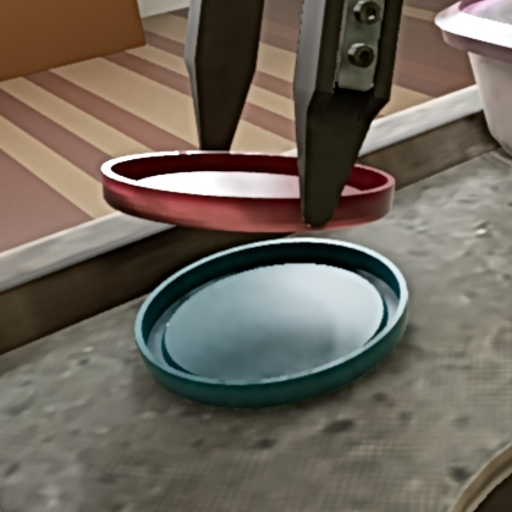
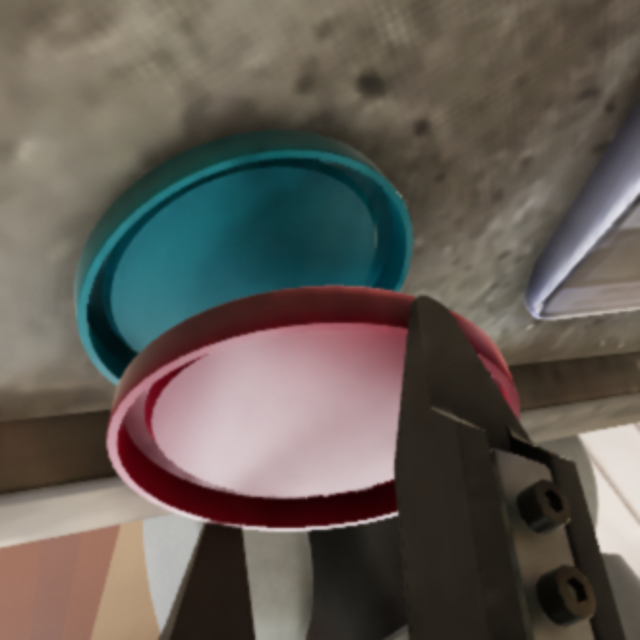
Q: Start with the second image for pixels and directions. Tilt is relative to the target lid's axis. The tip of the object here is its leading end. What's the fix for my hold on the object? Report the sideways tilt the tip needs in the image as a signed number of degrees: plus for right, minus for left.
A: -17°
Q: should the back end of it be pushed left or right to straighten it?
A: right
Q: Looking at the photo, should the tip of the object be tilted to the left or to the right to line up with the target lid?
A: To the left.
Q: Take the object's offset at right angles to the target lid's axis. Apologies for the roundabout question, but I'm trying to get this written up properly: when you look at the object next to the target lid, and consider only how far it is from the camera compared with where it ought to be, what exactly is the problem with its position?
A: It's too far from the camera
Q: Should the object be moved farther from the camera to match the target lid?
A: No
